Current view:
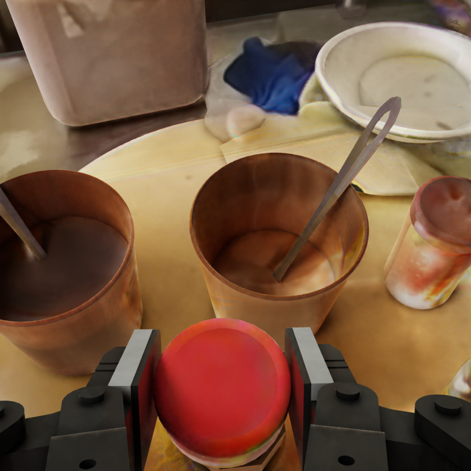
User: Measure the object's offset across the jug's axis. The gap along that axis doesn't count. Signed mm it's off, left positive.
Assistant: 3.3 mm
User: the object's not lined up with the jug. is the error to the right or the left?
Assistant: to the left
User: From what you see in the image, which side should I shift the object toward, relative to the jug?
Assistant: The right
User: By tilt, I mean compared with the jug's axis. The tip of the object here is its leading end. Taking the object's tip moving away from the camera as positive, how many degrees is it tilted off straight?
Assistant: 4°
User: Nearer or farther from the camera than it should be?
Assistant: farther
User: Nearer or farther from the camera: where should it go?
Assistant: nearer
